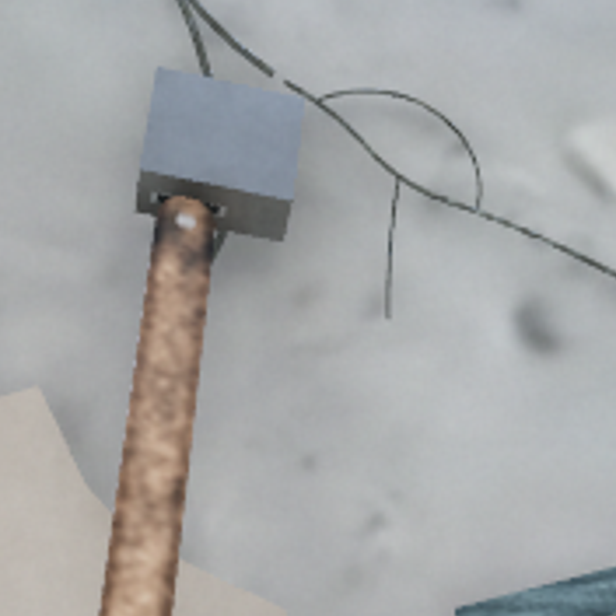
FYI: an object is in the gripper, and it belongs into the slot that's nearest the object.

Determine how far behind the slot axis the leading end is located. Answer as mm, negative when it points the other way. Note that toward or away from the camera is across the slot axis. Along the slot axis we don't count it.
-2

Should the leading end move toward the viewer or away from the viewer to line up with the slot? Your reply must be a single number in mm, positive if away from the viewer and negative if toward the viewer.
2

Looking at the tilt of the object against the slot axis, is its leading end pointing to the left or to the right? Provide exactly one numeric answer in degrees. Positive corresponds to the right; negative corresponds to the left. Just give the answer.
-1

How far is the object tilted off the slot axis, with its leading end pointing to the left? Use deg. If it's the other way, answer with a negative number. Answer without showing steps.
1

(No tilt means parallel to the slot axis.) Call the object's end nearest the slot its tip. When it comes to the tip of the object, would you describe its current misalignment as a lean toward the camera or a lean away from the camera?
Away

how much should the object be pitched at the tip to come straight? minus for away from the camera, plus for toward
+7°

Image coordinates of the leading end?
(188, 201)

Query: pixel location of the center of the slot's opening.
(188, 204)

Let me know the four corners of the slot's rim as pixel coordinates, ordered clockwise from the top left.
(157, 193), (219, 206), (218, 214), (156, 201)

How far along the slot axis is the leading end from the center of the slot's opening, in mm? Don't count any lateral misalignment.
1 mm

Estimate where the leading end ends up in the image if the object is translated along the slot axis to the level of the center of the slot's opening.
(189, 196)

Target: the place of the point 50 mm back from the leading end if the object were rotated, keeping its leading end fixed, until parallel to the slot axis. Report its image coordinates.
(159, 396)

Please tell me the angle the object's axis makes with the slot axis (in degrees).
8°
